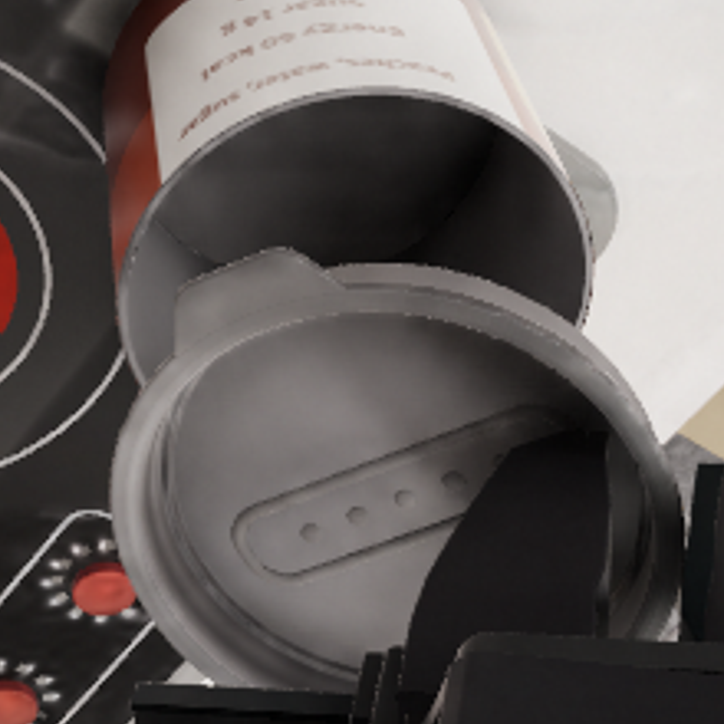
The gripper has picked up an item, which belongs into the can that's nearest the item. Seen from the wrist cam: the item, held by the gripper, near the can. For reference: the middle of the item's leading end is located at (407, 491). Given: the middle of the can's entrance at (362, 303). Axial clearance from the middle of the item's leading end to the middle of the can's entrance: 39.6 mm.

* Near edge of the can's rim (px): (307, 102)
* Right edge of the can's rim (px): (584, 244)
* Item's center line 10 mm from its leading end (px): (395, 541)
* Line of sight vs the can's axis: 36 deg
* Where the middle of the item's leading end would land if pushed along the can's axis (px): (355, 301)

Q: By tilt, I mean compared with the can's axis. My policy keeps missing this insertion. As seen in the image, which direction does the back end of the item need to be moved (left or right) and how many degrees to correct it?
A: Right, 17 degrees

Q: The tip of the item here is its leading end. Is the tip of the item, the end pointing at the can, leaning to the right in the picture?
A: Yes

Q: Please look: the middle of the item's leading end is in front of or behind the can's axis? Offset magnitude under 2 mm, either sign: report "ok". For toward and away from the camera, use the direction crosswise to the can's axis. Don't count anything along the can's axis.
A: ok

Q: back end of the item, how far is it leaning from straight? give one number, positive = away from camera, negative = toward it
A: -10°

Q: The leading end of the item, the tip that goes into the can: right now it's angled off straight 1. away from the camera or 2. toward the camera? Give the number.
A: 1
